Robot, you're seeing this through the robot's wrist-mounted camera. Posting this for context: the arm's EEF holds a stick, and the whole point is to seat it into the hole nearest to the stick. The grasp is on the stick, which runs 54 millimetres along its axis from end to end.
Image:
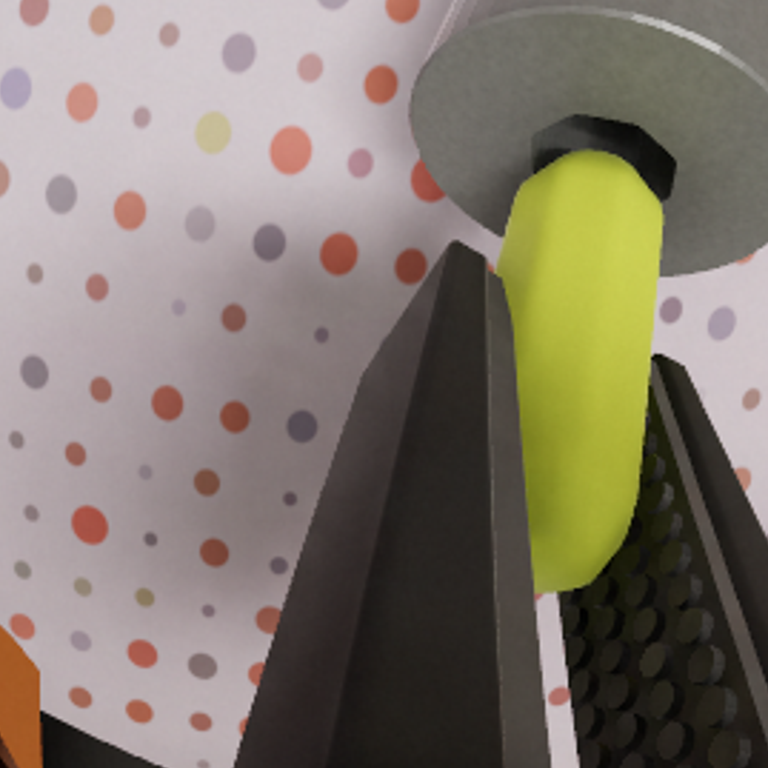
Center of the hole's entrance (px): (602, 167)
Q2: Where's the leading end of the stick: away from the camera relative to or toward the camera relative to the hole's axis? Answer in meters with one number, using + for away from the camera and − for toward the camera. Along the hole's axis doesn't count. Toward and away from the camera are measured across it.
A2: 0.0016
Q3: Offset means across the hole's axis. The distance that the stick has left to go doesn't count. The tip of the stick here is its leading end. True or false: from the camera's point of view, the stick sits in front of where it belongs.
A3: False
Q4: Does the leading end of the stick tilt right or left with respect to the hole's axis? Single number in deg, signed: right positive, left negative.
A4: -2
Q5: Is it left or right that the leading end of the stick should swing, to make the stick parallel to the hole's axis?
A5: Right
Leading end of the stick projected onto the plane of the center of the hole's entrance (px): (597, 173)
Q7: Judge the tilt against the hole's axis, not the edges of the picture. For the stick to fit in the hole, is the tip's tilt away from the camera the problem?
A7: Yes
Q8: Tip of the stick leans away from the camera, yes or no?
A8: Yes
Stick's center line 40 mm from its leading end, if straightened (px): (519, 478)
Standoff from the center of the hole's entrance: 0.0022 m
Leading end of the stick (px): (594, 186)
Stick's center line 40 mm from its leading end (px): (546, 446)
